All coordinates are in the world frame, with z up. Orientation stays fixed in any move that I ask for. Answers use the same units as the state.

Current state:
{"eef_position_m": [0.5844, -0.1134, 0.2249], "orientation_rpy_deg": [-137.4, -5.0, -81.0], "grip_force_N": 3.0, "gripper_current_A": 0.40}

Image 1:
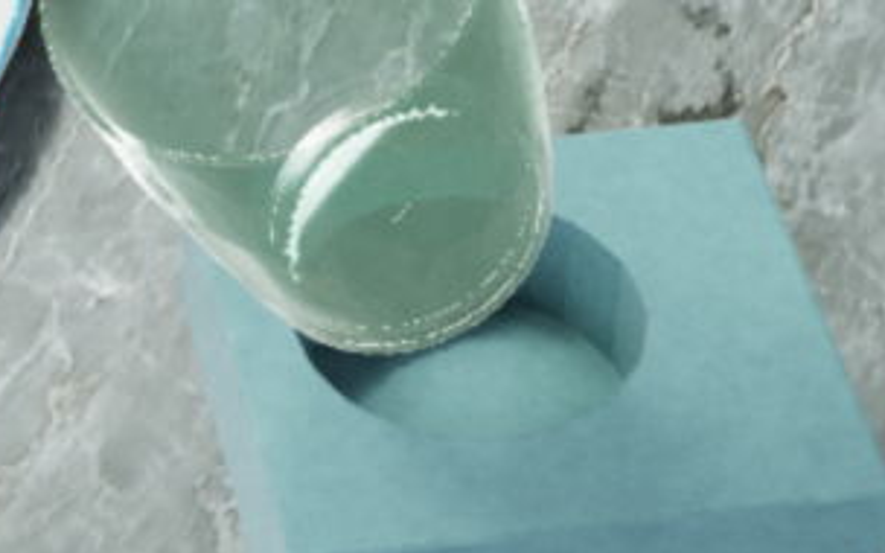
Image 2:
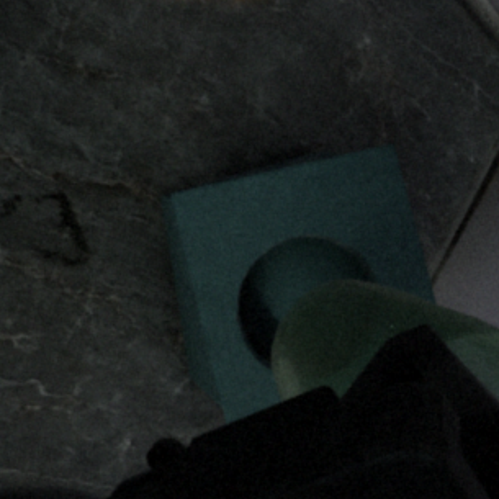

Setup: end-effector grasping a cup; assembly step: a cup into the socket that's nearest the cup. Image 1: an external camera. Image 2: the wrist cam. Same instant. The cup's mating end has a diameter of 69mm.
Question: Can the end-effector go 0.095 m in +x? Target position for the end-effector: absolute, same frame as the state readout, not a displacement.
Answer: [0.6794, -0.1134, 0.2249]
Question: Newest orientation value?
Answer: [-137.4, -5.0, -81.0]
